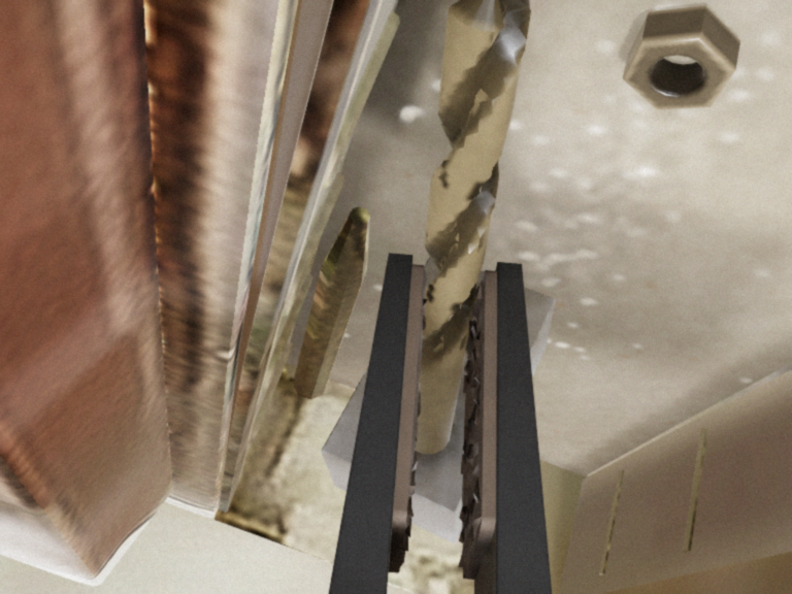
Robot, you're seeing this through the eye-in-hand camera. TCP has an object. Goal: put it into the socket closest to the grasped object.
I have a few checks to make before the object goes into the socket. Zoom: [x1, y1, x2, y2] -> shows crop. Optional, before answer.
[310, 350, 520, 560]
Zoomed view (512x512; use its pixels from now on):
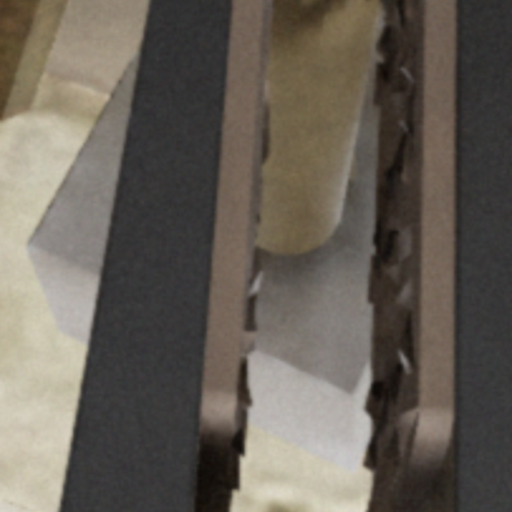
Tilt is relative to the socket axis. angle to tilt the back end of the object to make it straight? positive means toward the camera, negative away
+6.1°
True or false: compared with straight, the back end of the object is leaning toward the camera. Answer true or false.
false
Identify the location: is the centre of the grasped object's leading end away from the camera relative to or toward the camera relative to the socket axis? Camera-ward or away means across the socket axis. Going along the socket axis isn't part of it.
Toward
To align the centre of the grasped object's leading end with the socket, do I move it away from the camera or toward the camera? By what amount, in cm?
0.67 cm away
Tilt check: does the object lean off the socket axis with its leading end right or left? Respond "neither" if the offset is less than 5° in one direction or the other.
Left
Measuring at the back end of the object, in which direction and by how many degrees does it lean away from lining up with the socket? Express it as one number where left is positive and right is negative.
-6.0°
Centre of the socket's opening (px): (299, 163)
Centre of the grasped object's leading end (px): (286, 208)
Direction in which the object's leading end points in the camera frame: [-0.04, 0.59, 0.81]
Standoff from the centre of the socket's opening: 0.54 cm
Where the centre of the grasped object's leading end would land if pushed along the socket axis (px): (287, 228)
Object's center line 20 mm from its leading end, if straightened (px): (279, 126)
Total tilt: 8.5°
